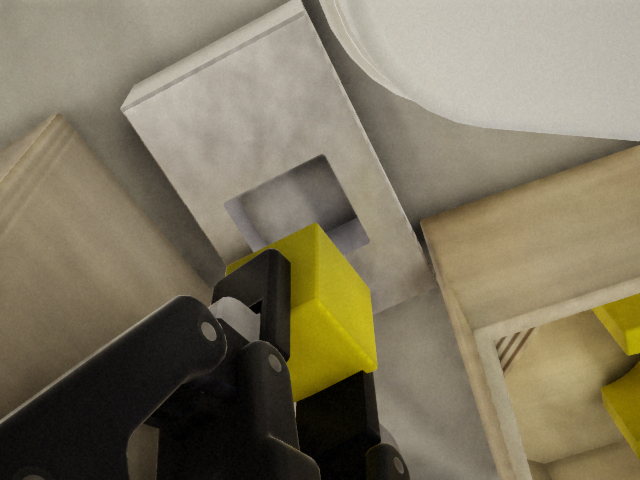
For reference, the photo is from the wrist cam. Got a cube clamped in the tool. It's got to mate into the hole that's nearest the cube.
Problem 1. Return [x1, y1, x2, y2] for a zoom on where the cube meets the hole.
[140, 130, 470, 460]
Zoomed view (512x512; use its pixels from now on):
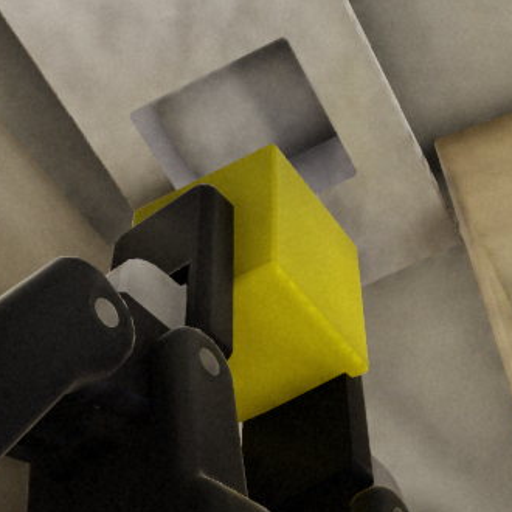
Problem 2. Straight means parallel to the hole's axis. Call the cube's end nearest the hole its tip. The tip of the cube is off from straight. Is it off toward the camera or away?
toward
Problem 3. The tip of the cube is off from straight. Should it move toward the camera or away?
away
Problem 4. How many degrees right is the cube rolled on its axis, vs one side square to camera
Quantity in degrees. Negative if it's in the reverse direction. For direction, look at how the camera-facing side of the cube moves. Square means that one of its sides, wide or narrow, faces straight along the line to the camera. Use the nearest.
-33.6
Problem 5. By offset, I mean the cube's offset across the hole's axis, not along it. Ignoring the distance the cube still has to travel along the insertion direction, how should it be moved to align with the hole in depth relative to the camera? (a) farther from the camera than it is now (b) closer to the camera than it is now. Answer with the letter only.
b
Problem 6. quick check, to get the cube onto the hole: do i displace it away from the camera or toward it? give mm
toward the camera, 13.4 mm
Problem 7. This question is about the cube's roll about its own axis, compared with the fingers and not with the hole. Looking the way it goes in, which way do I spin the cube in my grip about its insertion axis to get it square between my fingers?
Counterclockwise
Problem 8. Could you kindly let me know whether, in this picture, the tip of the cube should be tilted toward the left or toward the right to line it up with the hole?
The tip should be tilted toward the left.
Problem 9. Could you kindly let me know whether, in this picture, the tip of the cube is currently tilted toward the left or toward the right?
The tip is tilted toward the right.
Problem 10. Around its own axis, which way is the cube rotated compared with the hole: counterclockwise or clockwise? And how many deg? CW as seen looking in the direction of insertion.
Counterclockwise, 5.9°
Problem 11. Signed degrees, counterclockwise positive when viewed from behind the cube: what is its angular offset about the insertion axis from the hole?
+5.9
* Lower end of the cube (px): [247, 228]
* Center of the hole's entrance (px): [245, 144]
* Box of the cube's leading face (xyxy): [131, 139, 358, 306]
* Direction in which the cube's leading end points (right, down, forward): [-0.01, -0.64, 0.77]
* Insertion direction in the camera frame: [-0.08, -0.48, 0.88]
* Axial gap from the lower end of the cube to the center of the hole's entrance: 7.4 mm
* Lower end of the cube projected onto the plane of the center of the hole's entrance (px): [244, 208]
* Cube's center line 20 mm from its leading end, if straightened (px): [253, 291]
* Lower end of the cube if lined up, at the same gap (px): [248, 163]
